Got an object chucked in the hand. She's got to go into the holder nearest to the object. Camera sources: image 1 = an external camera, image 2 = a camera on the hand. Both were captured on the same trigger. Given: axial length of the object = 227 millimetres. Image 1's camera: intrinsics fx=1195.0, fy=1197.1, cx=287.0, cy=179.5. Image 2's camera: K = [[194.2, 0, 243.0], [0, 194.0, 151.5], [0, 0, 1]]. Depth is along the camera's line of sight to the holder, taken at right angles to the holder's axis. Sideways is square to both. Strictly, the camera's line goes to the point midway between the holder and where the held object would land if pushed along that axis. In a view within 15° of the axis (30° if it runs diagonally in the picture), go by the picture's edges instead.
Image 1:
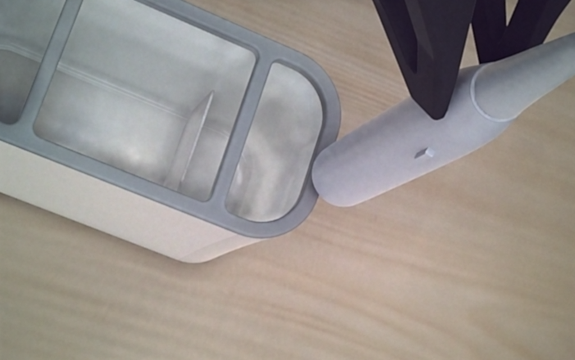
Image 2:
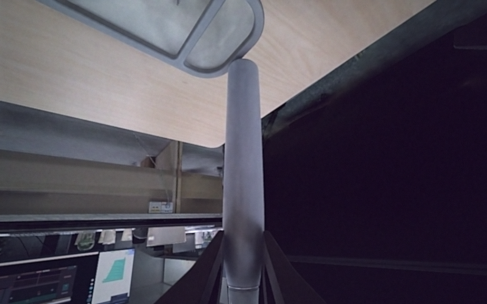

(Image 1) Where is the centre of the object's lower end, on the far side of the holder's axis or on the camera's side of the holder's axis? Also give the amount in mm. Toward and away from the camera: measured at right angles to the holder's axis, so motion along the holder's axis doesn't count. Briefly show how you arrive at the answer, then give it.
Image 1: leading end at (341, 176), holder at (282, 145)
Image 2: leading end at (243, 70), holder at (220, 45)
Let g be the gap along the axis, d the offset away from image 1's camera, and s the offset downward in image 1
s ≈ 21.6 mm
In image 1 it looks 12.6 mm out along the axis: 0.38 g + 0.92 d - 0.06 s = 12.6
In image 2 it looks 17.8 mm out along the axis: 0.62 g - 0.16 d + 0.77 s = 17.8
Solving: g = 5.2 mm, d = 12.9 mm
Answer: 12.9 mm to the far side
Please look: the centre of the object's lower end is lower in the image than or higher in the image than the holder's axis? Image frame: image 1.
lower
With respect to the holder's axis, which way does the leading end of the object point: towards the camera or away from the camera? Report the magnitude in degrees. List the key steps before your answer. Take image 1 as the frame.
If it were straight, the object would be seen about 24° from end-on
It's seen about 19° from end-on
Its tail end leans 24 - 19 = 5° towards the camera, so its leading end points away from the camera
Answer: 5 deg away
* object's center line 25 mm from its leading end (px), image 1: (361, 165)
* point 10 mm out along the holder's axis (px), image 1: (291, 139)
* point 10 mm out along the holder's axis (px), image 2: (221, 55)
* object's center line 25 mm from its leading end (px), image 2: (243, 95)
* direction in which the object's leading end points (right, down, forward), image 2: [0.00, -0.92, 0.38]
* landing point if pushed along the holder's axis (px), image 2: (242, 65)
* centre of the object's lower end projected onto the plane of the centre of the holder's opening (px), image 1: (336, 178)
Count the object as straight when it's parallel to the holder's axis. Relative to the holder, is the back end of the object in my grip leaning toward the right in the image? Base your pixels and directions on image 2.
No
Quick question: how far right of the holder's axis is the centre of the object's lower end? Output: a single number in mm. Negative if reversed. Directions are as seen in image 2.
15.5
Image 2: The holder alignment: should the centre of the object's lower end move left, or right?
left
